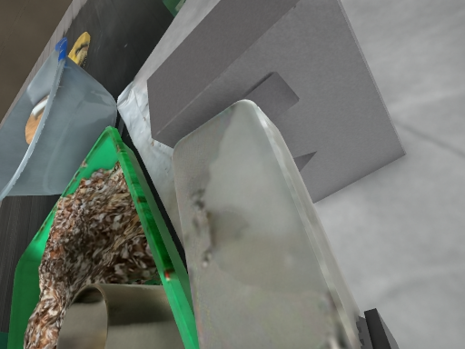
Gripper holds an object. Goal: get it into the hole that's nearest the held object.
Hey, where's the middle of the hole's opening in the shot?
(245, 118)

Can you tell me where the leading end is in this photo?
(221, 132)

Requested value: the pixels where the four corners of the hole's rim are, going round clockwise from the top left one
(192, 136), (273, 68), (300, 99), (225, 155)

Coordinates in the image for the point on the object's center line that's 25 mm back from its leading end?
(232, 173)

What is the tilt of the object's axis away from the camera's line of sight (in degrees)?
50°

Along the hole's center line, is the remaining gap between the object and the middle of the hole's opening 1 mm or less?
no

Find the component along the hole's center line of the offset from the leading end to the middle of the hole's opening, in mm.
4.7 mm

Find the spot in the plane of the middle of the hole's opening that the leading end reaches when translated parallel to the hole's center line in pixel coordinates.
(219, 125)

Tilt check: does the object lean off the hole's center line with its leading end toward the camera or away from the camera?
toward

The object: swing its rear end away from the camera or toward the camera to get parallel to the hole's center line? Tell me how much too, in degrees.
toward, 3°

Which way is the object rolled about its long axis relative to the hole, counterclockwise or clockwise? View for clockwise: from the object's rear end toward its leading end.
clockwise

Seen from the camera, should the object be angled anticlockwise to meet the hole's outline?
Yes
